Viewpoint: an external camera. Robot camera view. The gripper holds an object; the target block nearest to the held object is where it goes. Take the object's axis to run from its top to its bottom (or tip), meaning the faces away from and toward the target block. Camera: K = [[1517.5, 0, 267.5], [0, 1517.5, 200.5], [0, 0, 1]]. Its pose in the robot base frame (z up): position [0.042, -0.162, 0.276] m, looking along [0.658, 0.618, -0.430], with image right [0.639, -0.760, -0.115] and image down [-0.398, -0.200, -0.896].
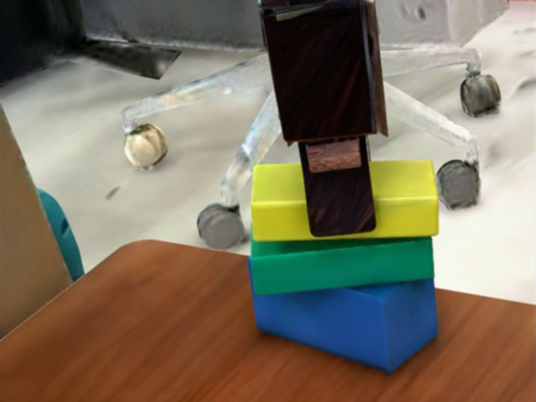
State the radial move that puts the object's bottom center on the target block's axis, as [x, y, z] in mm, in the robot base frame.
[2.1, 4.7, 0.0]
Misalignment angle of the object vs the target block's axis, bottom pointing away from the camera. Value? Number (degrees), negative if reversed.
1
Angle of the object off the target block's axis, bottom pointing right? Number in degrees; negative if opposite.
-4
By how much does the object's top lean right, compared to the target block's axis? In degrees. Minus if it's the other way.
4
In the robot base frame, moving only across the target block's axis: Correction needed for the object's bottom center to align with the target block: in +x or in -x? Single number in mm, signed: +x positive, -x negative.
2
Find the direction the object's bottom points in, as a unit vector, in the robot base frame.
[-0.03, 0.06, -1.00]
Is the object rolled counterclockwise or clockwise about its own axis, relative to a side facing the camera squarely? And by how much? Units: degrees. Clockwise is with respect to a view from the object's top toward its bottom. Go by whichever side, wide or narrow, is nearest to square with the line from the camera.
0°
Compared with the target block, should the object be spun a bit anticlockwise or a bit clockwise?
anticlockwise
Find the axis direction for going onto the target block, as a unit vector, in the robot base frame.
[0.00, 0.00, -1.00]
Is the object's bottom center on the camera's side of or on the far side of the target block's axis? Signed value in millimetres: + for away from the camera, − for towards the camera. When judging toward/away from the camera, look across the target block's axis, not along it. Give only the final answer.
-5
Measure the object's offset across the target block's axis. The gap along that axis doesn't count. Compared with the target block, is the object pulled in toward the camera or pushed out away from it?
Pulled in
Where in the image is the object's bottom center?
(344, 220)
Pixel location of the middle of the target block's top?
(339, 229)
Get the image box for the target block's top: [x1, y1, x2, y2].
[249, 201, 432, 258]
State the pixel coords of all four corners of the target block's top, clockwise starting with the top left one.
(250, 220), (424, 201), (432, 239), (249, 258)
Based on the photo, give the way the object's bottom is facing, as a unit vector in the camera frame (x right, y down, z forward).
[0.05, 0.89, 0.45]
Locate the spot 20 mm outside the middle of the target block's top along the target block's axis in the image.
(333, 175)
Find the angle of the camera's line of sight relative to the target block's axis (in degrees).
63°
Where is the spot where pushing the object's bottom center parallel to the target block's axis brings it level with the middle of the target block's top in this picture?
(346, 235)
